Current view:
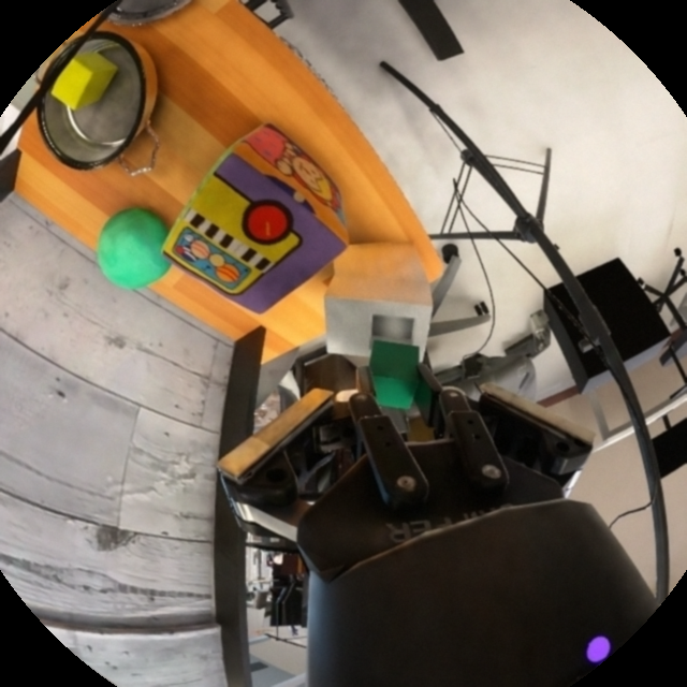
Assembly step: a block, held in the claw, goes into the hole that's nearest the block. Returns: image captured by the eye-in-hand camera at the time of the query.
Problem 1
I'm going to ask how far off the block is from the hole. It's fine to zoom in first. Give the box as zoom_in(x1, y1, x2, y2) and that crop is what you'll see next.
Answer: zoom_in(360, 290, 490, 420)
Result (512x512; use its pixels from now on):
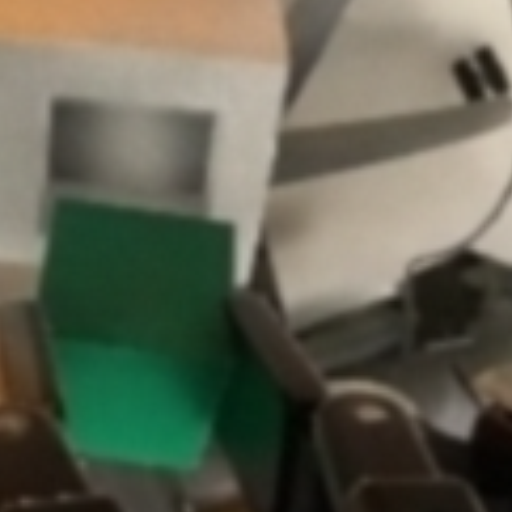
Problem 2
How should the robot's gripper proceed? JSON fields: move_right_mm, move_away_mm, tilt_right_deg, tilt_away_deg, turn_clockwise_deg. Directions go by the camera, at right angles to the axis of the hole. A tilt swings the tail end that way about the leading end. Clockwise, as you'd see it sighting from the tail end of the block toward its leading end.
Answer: {"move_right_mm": -2.3, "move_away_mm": -8.8, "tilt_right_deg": 1, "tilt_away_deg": -7, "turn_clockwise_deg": -3}
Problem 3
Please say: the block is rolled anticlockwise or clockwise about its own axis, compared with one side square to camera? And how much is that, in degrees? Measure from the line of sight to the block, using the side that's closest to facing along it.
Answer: 4° clockwise
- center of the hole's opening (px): [127, 176]
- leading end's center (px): [134, 268]
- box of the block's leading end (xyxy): [40, 194, 237, 334]
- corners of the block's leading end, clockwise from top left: [55, 194], [237, 220], [204, 334], [40, 310]
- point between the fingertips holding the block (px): [126, 347]
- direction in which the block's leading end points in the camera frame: [0.19, -0.69, 0.69]
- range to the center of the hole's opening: 19.5 cm
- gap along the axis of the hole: 14 mm
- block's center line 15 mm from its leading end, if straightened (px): [129, 329]
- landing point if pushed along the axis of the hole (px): [137, 217]
